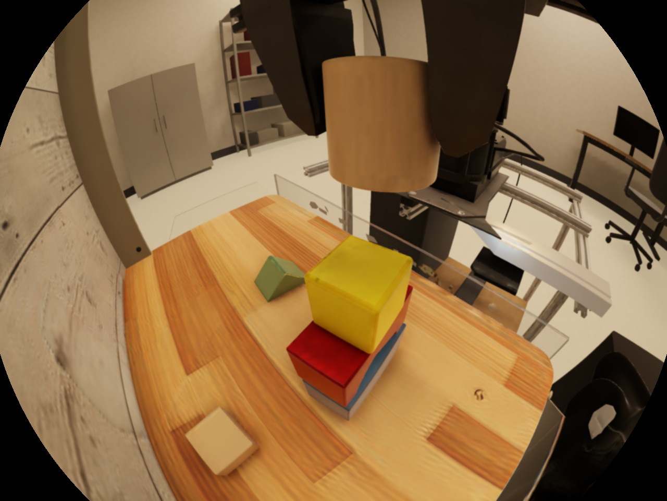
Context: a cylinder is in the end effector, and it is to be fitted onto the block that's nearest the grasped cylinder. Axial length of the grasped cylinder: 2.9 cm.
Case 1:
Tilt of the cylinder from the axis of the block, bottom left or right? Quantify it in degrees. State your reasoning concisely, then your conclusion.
Bottom at (382, 171)
20 mm back along its center line: (384, 97)
If it were straight, that would be at (384, 97)
The difference has a component of 0.7 px left
At about 4.1 px/mm, that's 0.7 / 4.1 = 0.2 mm
Its top leans asin(0.2 / 20) = 1° that way, so its bottom points right
=> 1 degree right
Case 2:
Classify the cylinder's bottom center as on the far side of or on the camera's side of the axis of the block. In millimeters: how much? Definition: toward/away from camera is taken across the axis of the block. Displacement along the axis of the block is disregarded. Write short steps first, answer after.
Bottom at (382, 171), block at (361, 265)
Gap along the axis ≈ 33.5 mm
Pushed straight on, it lands at (376, 264)
Its miss has a component of 2.0 px away from the camera
Scale that way ≈ 1.93 px/mm
Offset = 2.0 / 1.93 = 1.0 mm
=> 1.0 mm to the far side
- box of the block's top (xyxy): [302, 232, 414, 311]
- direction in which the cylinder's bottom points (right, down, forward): [0.05, 0.78, 0.62]
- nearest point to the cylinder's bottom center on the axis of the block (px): (363, 171)
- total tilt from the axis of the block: 1 degree
